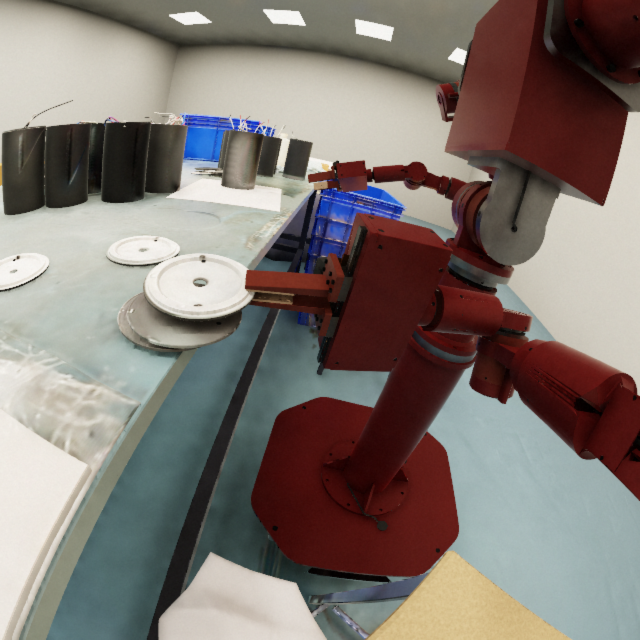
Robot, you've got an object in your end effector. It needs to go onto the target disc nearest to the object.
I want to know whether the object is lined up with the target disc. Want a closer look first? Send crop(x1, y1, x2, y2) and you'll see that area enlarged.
crop(90, 170, 370, 450)
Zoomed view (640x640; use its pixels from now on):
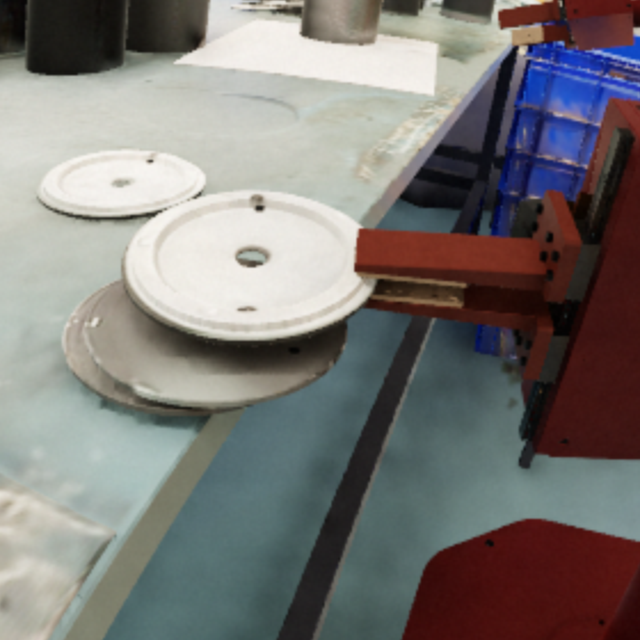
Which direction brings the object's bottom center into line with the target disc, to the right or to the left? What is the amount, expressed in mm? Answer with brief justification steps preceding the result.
Bottom at x=251, y=260, target disc at x=216, y=317
Gap along the axis ≈ 14.9 mm
Pushed straight on, it lands at x=249, y=297
Its miss has a component of 33.4 px to the right
Scale that way ≈ 2.73 px/mm
Offset = 33.4 / 2.73 = 12.2 mm
Answer: Left, 12.2 mm
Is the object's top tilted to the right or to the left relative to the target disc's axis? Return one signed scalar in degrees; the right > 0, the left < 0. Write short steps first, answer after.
Bottom at x=251, y=260
10 mm back along its center line: x=251, y=237
If it were straight, that would be at x=252, y=235
The difference has a component of 0.9 px to the left
At about 2.8 px/mm, that's 0.9 / 2.8 = 0.3 mm
Its top leans asin(0.3 / 10) = 2° that way, so its bottom points to the right
Answer: -2
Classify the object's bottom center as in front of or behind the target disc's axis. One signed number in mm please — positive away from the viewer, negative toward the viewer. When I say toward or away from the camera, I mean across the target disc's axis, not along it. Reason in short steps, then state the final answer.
Bottom at x=251, y=260, target disc at x=216, y=317
Gap along the axis ≈ 14.9 mm
Pushed straight on, it lands at x=249, y=297
Its miss has a component of 20.6 px away from the viewer
Scale that way ≈ 1.43 px/mm
Offset = 20.6 / 1.43 = 14.4 mm
Answer: 14.4
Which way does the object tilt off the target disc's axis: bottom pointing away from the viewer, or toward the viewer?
Away
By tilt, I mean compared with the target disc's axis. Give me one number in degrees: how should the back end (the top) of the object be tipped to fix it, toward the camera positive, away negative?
-7°
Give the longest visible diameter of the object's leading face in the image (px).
257 px
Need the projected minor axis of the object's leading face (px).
149 px
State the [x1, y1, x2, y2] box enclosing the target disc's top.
[84, 256, 347, 400]
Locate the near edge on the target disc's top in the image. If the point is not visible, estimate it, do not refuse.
x=213, y=401
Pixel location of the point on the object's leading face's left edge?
x=123, y=263
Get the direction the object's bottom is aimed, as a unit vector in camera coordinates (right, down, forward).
[-0.23, 0.76, 0.60]
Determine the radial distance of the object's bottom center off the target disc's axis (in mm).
18.9 mm
